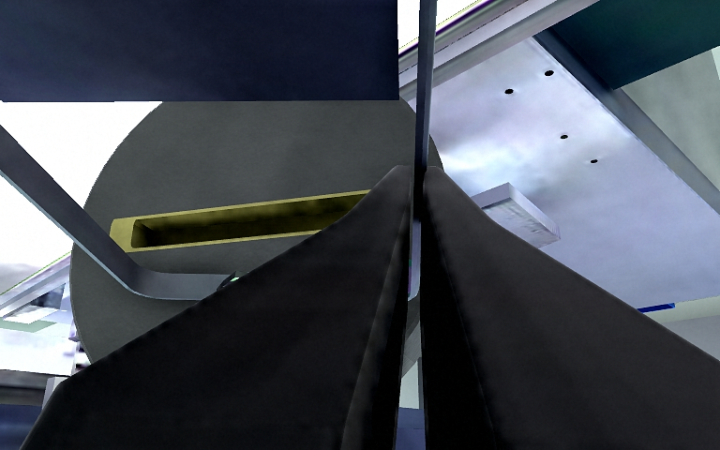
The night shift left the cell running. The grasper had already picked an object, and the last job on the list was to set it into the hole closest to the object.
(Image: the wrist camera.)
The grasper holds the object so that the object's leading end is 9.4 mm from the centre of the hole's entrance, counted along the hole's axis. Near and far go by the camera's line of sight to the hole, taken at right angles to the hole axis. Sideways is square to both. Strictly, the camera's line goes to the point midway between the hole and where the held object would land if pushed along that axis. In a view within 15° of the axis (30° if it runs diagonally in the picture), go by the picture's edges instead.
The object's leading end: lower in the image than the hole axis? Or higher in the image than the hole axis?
lower
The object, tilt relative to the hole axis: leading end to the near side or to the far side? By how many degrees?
5 degrees to the far side
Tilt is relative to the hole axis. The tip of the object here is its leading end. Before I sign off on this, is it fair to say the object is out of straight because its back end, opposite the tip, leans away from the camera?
No
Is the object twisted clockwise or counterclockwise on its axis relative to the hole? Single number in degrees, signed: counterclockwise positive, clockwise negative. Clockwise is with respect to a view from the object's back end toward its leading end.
-2
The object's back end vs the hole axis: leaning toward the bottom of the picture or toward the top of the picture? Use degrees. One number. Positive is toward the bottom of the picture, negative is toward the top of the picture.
-11
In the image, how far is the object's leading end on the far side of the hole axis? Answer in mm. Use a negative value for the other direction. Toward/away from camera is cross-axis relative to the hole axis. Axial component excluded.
-28.2
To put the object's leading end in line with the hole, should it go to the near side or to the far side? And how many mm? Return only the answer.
28.2 mm to the far side
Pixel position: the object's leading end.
(276, 290)
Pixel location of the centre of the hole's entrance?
(245, 222)
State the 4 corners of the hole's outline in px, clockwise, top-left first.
(134, 219), (369, 193), (370, 224), (129, 249)
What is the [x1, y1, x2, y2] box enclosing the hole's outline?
[129, 193, 370, 249]
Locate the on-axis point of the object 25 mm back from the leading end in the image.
(254, 251)
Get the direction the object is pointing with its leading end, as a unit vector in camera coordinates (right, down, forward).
[0.07, 0.46, 0.88]
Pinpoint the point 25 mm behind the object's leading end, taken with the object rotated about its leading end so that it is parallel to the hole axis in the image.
(235, 261)
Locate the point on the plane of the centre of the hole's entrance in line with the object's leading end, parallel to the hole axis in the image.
(288, 299)
